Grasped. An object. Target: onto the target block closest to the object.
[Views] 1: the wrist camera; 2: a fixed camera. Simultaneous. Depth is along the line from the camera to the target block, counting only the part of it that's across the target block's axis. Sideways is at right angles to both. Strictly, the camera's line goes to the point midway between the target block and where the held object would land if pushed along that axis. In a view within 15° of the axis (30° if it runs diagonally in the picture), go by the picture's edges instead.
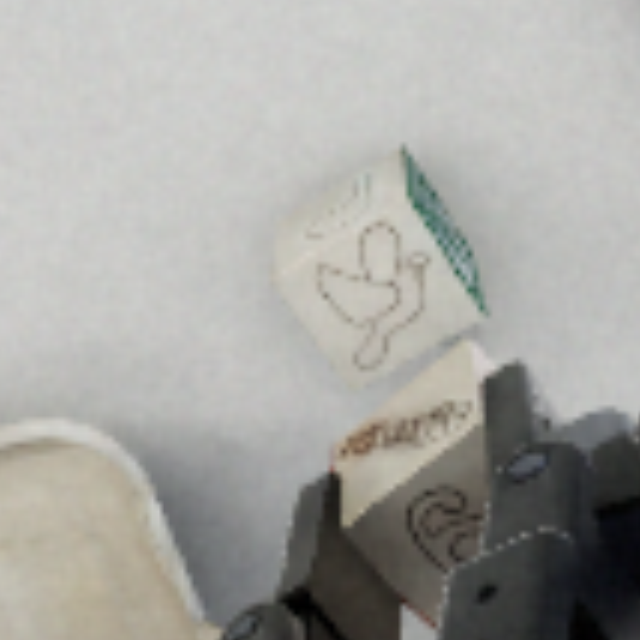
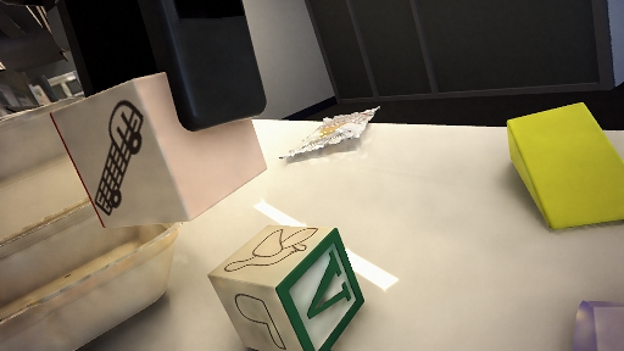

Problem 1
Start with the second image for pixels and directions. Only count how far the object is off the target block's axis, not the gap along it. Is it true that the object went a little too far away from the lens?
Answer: No
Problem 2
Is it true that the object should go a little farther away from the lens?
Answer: Yes
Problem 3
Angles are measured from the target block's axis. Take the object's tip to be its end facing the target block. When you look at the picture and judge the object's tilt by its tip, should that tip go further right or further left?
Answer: The tip should go further right.
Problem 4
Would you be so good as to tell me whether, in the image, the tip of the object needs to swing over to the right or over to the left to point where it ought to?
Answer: It needs to swing 2.8° over to the right.
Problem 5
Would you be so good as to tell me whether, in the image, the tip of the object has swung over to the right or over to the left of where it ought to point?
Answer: It has swung 2.8° over to the left.
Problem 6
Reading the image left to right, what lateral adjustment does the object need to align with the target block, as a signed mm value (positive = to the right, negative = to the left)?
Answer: +14.2 mm
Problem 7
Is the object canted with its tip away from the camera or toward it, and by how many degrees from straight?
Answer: Tip toward the camera, 1.5°
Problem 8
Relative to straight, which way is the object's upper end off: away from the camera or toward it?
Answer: Its upper end is off away from the camera.
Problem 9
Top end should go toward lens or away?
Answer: toward
